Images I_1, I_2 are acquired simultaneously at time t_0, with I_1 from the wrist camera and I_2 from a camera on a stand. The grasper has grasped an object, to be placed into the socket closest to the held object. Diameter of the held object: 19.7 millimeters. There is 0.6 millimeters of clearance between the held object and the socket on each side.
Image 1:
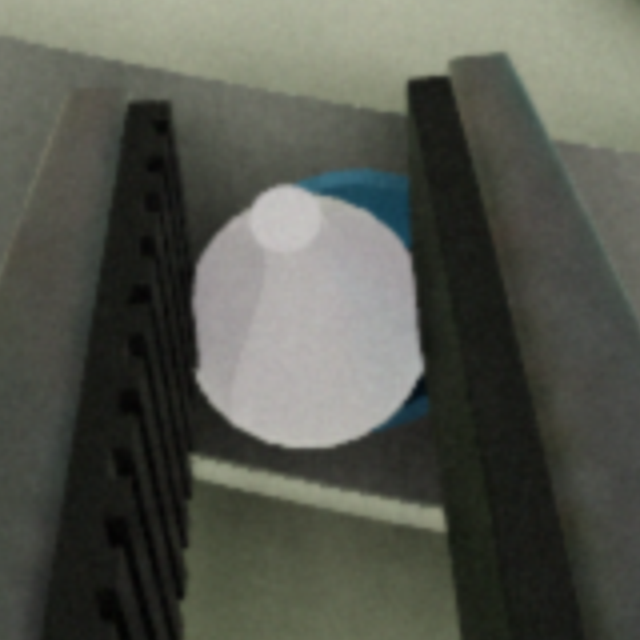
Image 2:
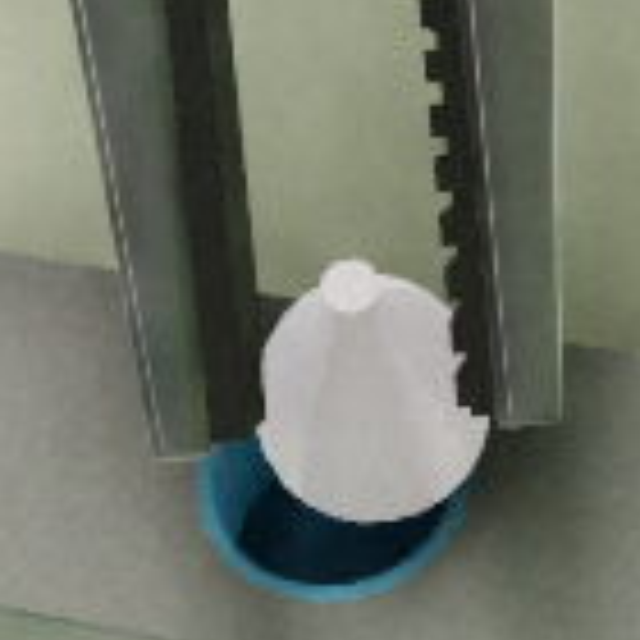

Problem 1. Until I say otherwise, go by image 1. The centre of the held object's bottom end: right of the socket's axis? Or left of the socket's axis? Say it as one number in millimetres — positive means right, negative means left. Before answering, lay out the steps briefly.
Bottom at (310, 336), socket at (356, 297)
Gap along the axis ≈ 2.8 mm
Pushed straight in, it lands at (311, 343)
Its miss has a component of 47.1 px left
Scale that way ≈ 11.76 px/mm
Offset = 47.1 / 11.76 = 4.0 mm
So: -4.0
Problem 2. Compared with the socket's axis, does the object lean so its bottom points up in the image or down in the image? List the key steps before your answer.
Bottom at (310, 336)
20 mm back along its center line: (293, 250)
If it were straight, that would be at (299, 271)
The difference has a component of 21.1 px up in the image
At about 13.99 px/mm, that's 21.1 / 13.99 = 1.5 mm
Its top leans asin(1.5 / 20) = 4° that way, so its bottom points down in the image
So: Down
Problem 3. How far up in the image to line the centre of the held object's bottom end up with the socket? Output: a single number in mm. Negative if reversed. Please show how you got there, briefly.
Bottom at (310, 336), socket at (356, 297)
Gap along the axis ≈ 2.8 mm
Pushed straight in, it lands at (311, 343)
Its miss has a component of 43.0 px down in the image
Scale that way ≈ 11.19 px/mm
Offset = 43.0 / 11.19 = 3.8 mm
So: 3.8
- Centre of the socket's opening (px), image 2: (331, 475)
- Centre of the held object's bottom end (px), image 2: (374, 417)
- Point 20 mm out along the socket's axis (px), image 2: (305, 365)
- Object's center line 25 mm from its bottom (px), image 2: (350, 293)
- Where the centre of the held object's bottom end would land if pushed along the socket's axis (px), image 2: (377, 432)
